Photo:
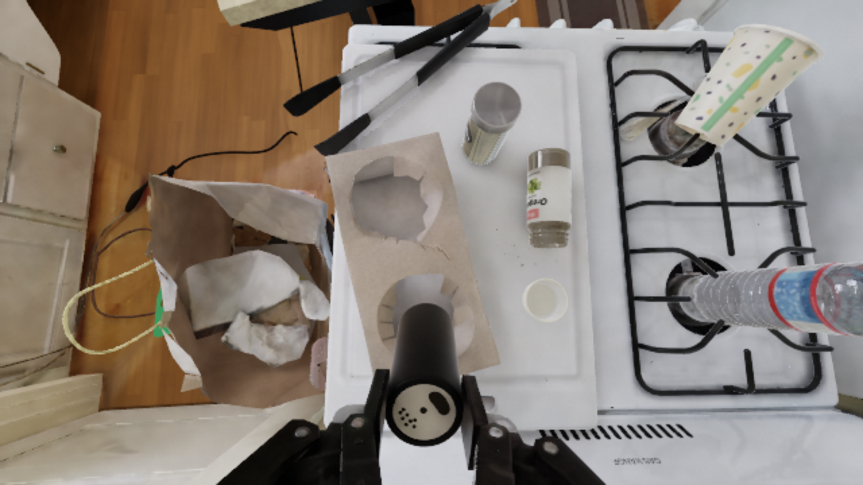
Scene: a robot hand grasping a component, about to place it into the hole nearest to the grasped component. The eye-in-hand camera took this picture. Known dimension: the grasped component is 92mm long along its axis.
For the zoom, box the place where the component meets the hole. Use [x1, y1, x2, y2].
[300, 210, 520, 430]
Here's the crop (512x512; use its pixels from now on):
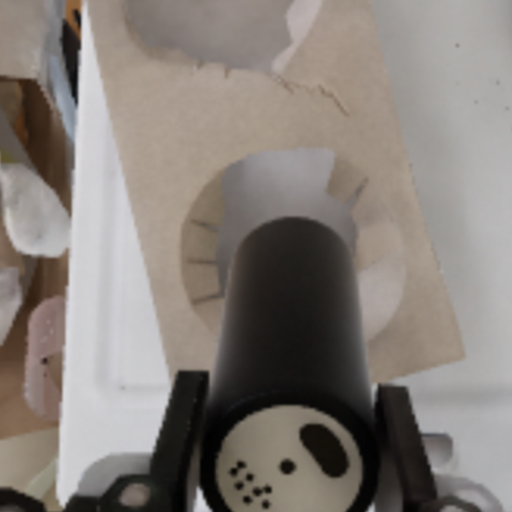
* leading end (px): (293, 276)
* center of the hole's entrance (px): (292, 254)
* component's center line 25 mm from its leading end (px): (292, 314)
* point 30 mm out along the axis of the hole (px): (294, 261)
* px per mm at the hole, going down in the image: 2.8
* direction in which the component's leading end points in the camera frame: [-0.01, -0.18, 0.98]
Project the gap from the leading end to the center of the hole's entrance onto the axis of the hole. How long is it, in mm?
Hard to tell when looking along the axis: roughly 36 to 66 mm. A look from the side would settle it.
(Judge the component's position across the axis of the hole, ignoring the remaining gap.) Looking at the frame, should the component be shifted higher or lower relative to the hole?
Higher
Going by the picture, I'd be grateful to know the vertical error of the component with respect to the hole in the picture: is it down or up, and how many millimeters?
Down, 3.5 mm
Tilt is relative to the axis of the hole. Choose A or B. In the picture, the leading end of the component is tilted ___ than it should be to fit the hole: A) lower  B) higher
B
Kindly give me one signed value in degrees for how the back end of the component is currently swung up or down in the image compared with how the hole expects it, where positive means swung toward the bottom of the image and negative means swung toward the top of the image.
+19°
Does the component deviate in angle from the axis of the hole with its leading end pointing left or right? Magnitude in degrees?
1 deg right
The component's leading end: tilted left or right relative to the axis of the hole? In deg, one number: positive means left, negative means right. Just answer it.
-1
